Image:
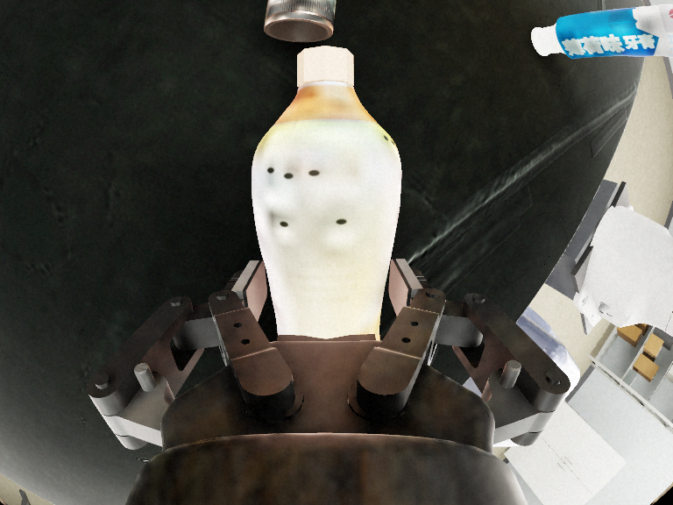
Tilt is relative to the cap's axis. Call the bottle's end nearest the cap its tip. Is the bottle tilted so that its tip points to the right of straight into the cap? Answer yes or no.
no

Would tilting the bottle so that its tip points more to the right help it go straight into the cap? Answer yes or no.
yes

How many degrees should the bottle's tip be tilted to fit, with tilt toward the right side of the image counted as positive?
5°

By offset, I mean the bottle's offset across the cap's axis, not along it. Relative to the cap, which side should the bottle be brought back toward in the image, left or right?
Left

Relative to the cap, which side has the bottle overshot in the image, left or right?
Right
